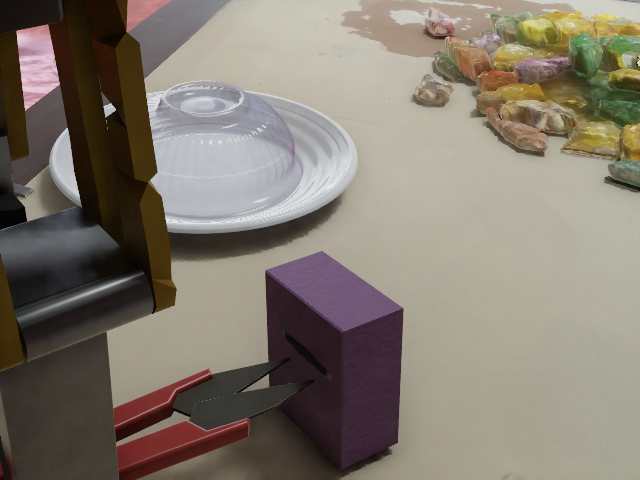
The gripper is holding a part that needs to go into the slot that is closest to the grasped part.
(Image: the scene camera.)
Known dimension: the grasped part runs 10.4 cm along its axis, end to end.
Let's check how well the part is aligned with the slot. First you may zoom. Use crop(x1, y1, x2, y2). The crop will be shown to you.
crop(50, 130, 400, 480)
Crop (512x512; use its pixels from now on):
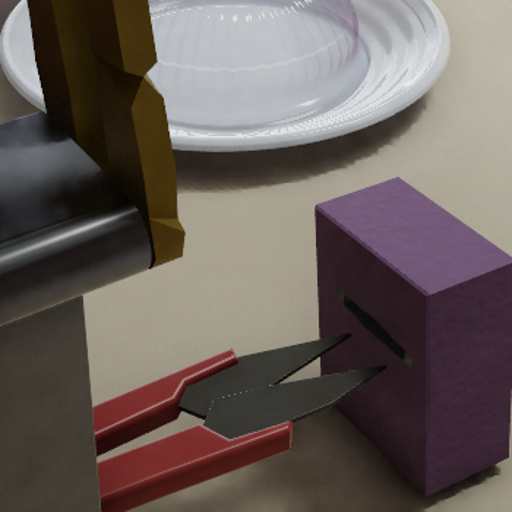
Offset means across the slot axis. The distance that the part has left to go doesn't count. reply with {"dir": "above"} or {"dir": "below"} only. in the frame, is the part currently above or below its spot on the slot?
{"dir": "below"}
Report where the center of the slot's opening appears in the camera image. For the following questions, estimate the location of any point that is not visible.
(373, 326)
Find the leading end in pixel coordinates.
(369, 350)
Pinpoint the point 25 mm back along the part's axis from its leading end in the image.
(250, 396)
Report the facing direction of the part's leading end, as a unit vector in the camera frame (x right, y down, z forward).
[0.83, -0.27, 0.48]
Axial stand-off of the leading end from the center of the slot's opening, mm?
3.7 mm
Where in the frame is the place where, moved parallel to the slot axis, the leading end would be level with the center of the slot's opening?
(385, 343)
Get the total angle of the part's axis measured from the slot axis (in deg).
1
